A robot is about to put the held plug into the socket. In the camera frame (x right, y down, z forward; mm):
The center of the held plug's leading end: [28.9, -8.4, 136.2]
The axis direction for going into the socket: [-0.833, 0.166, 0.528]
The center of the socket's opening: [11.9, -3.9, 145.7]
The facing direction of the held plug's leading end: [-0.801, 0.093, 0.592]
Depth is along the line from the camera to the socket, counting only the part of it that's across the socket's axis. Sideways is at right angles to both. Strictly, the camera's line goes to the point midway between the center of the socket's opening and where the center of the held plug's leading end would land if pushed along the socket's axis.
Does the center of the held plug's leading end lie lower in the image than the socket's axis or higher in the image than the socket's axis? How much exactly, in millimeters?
1.1 mm higher

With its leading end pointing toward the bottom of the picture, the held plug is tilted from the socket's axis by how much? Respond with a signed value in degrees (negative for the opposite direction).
-4

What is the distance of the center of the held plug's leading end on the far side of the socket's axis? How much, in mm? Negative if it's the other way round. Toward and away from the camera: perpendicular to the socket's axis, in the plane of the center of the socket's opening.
1.2

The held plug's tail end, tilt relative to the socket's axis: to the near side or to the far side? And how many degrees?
5° to the near side
